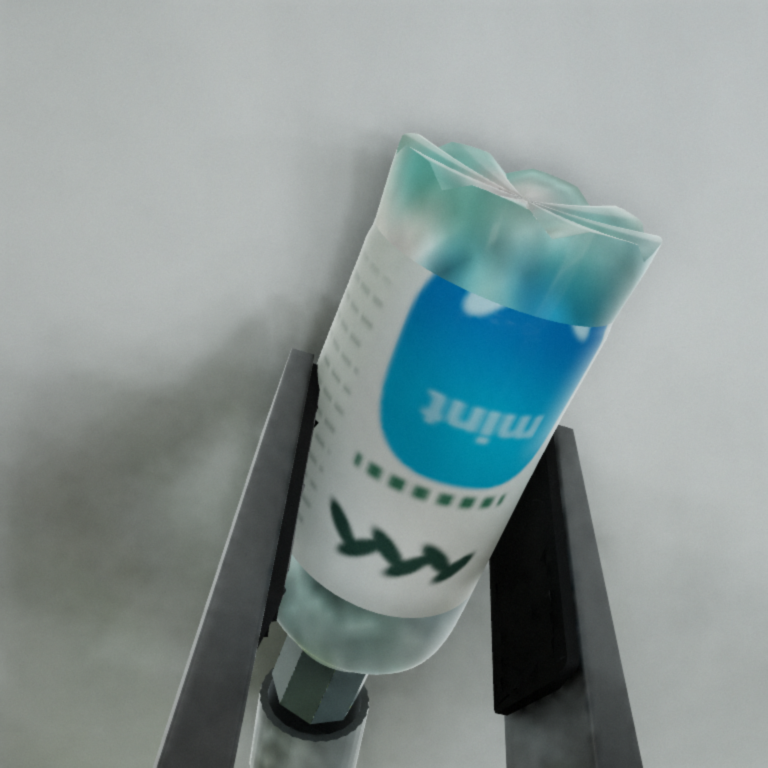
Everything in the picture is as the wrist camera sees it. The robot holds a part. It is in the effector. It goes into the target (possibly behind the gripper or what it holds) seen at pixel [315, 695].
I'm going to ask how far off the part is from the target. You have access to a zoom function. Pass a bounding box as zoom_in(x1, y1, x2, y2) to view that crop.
zoom_in(80, 378, 470, 768)
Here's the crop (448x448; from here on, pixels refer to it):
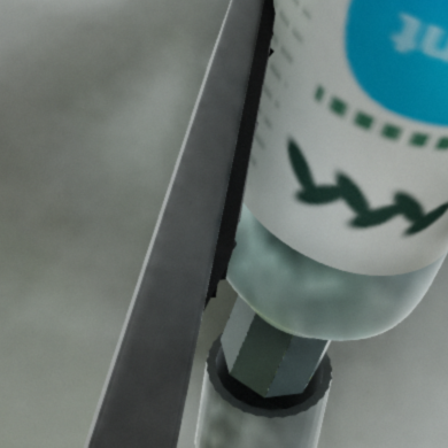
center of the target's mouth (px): [269, 364]
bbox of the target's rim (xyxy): [216, 324, 323, 410]
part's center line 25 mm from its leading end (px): [309, 260]
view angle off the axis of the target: 45°
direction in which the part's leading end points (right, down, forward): [-0.33, 0.84, 0.44]
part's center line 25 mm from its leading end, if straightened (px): [289, 246]
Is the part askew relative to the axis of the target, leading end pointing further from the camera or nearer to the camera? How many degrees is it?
5° further
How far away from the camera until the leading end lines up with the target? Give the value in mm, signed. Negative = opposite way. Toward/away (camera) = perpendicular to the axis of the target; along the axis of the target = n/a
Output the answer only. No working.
2
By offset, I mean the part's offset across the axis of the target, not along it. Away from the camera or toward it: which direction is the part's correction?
Away from the camera.
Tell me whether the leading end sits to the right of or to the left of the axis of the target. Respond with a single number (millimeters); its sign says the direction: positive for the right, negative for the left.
0
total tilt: 11°
